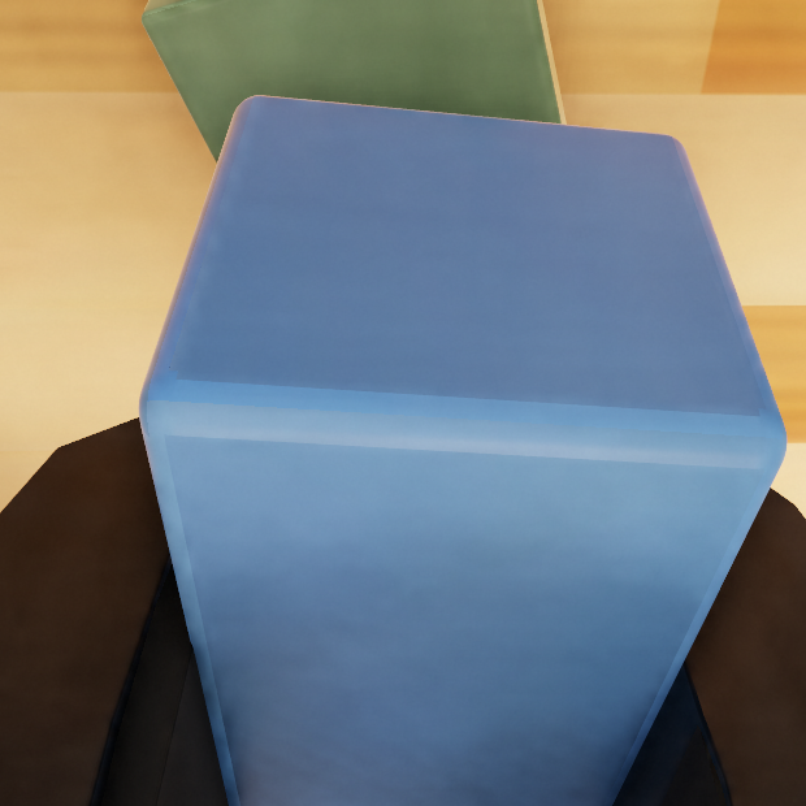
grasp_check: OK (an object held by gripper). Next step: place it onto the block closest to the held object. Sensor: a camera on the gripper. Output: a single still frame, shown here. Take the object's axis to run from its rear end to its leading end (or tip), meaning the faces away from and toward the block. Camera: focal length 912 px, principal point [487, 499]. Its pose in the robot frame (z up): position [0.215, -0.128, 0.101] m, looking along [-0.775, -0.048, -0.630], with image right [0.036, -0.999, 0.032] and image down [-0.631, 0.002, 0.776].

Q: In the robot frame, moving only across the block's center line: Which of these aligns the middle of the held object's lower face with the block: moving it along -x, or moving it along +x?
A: +x

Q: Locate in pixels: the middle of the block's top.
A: [436, 284]

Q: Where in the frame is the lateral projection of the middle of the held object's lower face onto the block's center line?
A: [436, 424]

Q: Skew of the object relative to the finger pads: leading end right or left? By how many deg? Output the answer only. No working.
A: 0°

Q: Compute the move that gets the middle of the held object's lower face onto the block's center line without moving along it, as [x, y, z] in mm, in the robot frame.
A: [3.3, -0.2, 0.0]

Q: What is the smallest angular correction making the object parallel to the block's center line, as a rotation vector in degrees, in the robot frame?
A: [0, -4, 0]

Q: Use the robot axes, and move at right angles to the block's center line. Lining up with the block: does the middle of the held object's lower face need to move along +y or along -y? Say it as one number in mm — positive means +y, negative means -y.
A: -0.2

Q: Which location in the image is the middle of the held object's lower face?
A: [434, 450]

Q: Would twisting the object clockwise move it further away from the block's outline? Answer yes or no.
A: Yes

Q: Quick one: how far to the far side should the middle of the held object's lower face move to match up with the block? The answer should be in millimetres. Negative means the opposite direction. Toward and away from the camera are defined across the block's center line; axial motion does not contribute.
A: -3.3

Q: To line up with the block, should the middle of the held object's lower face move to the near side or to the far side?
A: near side

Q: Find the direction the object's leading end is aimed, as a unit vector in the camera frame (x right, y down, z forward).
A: [-0.03, -0.72, 0.69]

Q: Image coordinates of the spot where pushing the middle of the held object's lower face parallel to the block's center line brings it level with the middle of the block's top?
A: [435, 311]

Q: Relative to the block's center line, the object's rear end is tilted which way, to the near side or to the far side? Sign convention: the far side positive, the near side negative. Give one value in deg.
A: -4

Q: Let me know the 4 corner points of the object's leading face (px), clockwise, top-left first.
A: [236, 82], [687, 126], [543, 652], [284, 643]

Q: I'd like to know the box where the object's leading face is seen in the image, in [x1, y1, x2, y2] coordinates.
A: [236, 82, 687, 652]

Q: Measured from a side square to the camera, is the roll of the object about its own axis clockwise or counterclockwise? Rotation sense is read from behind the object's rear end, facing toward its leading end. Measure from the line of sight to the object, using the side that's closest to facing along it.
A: clockwise
